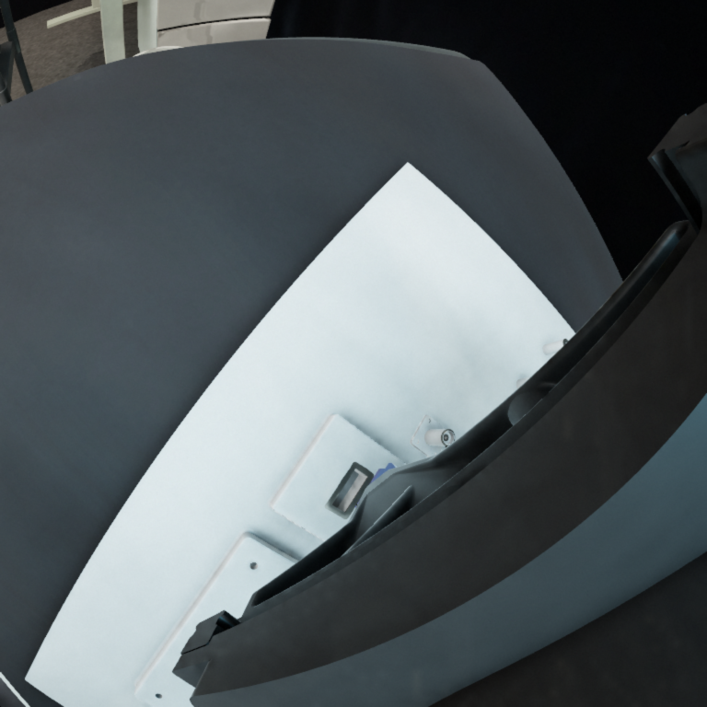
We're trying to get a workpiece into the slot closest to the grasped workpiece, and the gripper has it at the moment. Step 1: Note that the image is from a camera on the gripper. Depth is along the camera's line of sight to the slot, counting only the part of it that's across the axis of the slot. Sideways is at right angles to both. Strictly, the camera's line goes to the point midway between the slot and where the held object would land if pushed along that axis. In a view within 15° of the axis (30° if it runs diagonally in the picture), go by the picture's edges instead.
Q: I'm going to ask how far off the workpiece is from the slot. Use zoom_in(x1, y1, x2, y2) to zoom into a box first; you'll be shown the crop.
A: zoom_in(310, 430, 410, 530)
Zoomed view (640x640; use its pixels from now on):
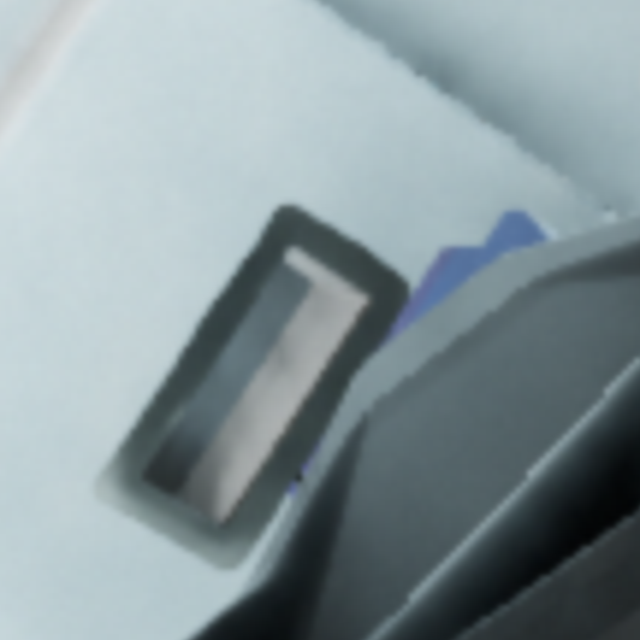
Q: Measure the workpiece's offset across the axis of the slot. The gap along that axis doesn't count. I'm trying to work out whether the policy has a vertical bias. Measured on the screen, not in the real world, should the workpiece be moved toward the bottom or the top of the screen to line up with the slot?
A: Bottom
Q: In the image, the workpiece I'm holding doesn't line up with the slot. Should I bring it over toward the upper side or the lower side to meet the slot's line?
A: lower
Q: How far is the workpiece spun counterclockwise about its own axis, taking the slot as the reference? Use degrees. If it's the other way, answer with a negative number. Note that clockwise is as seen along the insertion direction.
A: -1.6
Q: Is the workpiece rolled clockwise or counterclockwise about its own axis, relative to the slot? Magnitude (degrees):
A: 1.6° clockwise
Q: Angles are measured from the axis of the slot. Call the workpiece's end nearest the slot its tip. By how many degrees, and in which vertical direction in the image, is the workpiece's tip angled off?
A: 5.7° down
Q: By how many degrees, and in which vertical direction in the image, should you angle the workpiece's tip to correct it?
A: 5.7° up
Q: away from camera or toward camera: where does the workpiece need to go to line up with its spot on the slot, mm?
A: toward camera, 2.1 mm
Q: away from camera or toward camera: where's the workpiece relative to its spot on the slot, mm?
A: away from camera, 2.1 mm
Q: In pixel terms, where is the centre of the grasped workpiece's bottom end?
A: (406, 397)
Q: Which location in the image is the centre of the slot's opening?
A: (258, 387)
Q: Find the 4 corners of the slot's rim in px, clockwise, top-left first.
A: (292, 242), (375, 298), (224, 531), (137, 478)
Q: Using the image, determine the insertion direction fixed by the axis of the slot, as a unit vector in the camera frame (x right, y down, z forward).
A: [-0.36, 0.19, 0.91]
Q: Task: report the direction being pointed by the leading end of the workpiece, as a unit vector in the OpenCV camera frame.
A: [-0.36, 0.30, 0.88]
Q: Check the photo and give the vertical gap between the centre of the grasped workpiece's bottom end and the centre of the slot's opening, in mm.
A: 17.2
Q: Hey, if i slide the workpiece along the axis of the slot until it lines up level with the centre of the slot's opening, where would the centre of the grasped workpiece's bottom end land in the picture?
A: (301, 359)
